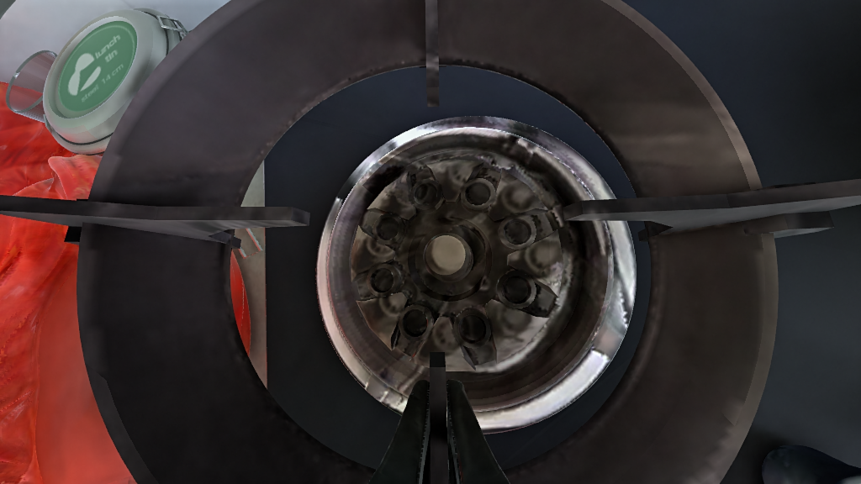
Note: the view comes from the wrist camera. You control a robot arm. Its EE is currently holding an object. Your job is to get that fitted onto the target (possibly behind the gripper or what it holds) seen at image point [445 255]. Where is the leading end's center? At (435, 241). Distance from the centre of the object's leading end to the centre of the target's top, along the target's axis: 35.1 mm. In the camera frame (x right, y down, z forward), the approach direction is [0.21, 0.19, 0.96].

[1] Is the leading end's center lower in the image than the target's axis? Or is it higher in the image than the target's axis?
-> Higher

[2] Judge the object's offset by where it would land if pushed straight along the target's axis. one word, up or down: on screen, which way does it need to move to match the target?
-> down

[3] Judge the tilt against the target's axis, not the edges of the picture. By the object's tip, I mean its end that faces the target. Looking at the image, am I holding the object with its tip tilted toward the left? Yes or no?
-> Yes
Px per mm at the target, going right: 1.5
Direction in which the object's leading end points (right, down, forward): [0.03, 0.21, 0.98]
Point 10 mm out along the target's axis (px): (442, 252)
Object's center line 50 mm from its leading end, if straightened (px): (407, 212)
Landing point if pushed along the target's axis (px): (446, 251)
